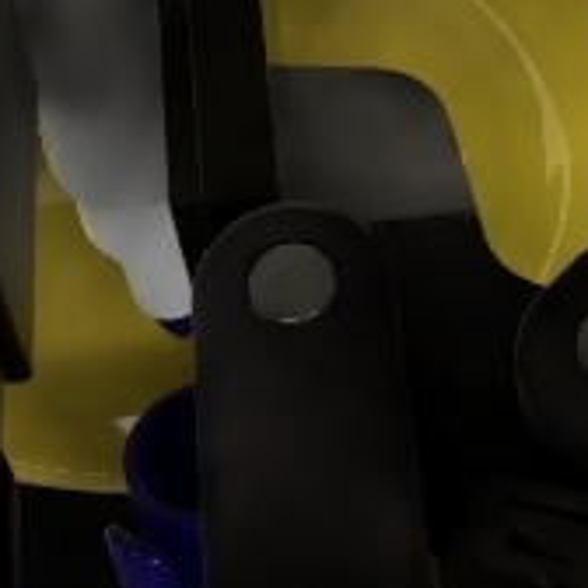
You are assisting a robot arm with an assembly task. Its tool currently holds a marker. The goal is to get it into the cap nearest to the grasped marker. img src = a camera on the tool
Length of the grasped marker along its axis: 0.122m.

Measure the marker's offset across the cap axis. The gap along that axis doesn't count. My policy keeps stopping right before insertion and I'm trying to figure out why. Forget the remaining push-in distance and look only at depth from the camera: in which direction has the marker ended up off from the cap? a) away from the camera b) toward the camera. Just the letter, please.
a

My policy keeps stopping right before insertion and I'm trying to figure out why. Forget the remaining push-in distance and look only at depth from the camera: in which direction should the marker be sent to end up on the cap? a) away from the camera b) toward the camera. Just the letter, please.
b

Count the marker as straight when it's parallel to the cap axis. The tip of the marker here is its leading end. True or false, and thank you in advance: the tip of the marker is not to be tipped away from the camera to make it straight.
True

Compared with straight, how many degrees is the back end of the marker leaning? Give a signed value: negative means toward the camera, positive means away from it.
-7°

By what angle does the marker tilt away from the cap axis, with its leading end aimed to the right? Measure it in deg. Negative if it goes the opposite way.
0
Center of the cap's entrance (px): (207, 448)
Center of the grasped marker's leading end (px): (184, 332)
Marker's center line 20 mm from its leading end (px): (151, 198)
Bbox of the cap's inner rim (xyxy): [136, 388, 278, 510]
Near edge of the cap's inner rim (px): (222, 507)
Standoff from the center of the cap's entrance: 7.6 mm
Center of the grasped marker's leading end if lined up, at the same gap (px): (193, 392)
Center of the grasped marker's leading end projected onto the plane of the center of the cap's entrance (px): (197, 387)
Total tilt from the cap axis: 7 degrees
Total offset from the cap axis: 7.0 mm
